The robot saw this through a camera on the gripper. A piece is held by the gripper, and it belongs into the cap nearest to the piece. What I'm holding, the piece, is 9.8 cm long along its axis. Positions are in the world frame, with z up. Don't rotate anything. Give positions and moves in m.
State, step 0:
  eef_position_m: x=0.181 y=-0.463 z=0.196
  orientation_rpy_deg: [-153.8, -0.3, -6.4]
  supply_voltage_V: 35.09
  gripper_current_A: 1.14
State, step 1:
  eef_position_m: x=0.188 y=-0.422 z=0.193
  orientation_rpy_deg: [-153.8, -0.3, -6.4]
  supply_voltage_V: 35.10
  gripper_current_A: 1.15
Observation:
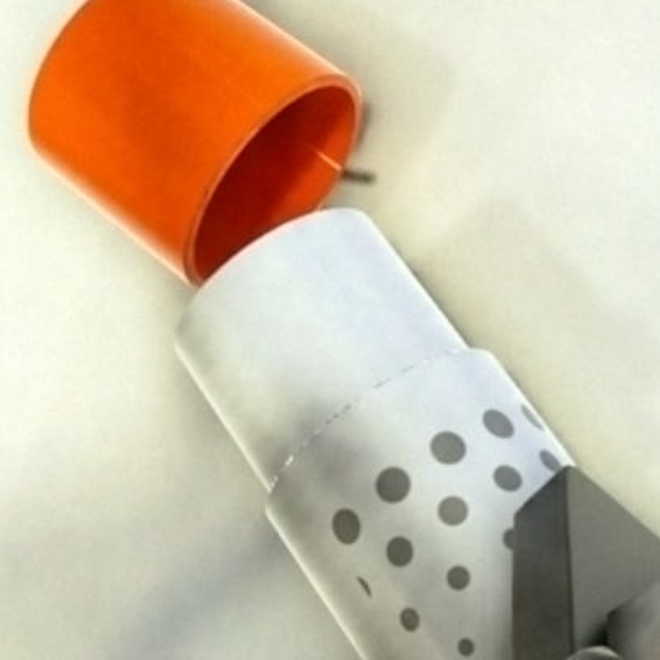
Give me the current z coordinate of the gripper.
0.193 m
